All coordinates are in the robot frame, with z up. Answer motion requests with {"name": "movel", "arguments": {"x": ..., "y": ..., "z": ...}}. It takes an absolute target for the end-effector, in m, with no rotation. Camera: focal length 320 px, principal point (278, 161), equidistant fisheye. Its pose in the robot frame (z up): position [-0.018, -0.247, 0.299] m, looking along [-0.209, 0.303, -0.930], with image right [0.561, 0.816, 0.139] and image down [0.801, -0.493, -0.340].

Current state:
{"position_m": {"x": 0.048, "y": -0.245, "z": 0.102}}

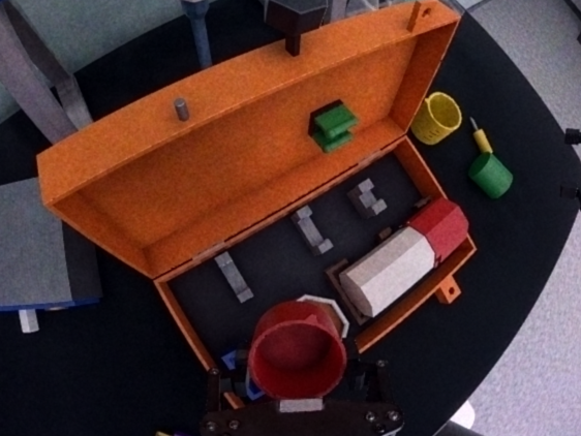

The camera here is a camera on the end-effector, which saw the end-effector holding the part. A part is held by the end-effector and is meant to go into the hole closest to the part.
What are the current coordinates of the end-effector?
{"x": 0.048, "y": -0.245, "z": 0.102}

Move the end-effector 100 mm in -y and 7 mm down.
{"name": "movel", "arguments": {"x": 0.048, "y": -0.345, "z": 0.095}}
